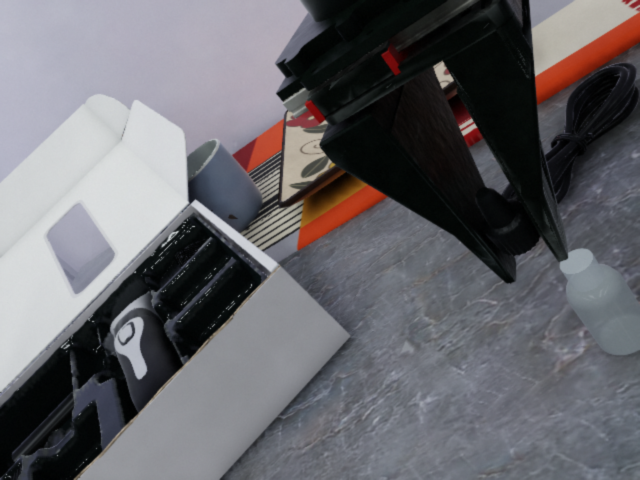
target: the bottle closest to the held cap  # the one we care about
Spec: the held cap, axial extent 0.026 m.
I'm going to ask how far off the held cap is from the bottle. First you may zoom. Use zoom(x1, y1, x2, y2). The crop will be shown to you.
zoom(410, 140, 640, 370)
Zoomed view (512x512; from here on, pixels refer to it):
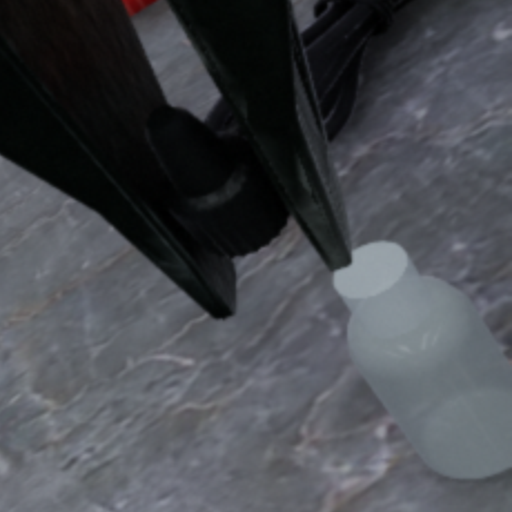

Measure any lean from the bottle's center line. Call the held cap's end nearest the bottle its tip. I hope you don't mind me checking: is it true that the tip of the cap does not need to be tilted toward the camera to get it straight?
No

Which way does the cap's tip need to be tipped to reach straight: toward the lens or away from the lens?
Toward the lens, by 10.7°.

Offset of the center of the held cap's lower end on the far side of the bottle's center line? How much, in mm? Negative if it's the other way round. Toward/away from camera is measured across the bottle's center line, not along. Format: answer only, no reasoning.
-2.4

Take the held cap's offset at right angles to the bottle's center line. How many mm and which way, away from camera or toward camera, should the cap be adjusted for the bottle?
2.4 mm away from the camera.
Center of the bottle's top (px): (369, 269)
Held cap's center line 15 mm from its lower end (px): (196, 159)
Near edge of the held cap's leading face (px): (266, 247)
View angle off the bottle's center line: 49.0 deg
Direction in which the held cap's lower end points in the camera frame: [0.64, 0.52, 0.57]
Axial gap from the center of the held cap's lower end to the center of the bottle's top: 23.4 mm
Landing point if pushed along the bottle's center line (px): (314, 313)
